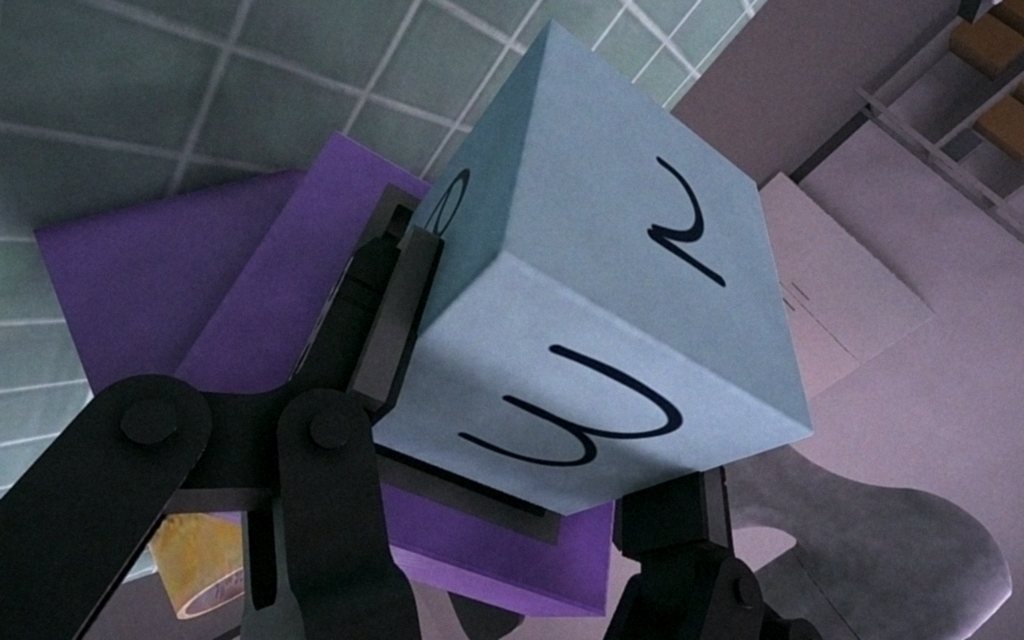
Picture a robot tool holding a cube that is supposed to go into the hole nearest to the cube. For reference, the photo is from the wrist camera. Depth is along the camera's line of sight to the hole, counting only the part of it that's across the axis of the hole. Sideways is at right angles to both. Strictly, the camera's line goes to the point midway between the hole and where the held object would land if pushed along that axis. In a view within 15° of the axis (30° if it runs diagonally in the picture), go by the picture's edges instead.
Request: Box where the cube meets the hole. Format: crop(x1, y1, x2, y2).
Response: crop(220, 50, 810, 640)
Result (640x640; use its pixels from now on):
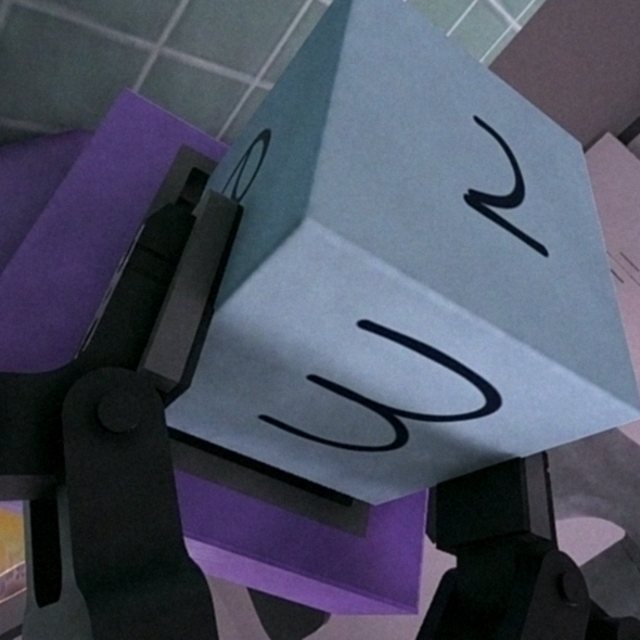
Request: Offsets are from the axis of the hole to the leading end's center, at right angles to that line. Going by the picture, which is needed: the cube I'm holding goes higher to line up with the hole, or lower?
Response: higher
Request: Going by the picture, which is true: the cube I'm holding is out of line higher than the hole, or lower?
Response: lower
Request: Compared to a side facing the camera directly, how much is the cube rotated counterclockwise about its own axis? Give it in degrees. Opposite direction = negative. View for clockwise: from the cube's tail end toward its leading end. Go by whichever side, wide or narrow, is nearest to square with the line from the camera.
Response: +32
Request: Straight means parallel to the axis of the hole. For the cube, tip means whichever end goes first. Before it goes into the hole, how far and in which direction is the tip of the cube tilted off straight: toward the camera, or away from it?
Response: 5° toward the camera
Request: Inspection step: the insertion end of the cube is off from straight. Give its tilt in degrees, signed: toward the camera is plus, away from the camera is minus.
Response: 5°
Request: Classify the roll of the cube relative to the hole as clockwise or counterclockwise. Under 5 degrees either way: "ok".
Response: ok
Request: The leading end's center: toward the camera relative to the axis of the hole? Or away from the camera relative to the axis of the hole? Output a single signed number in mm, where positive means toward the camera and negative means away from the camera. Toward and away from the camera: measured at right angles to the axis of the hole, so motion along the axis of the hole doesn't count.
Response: -1
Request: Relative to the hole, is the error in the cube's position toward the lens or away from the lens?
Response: Away from the lens
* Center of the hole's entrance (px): (266, 325)
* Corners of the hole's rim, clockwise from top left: (193, 165), (388, 274), (351, 508), (79, 402)
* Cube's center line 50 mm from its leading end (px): (417, 225)
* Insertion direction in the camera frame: [-0.50, 0.43, 0.75]
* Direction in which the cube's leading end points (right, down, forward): [-0.55, 0.46, 0.70]
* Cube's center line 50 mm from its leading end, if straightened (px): (407, 233)
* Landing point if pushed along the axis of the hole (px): (279, 336)
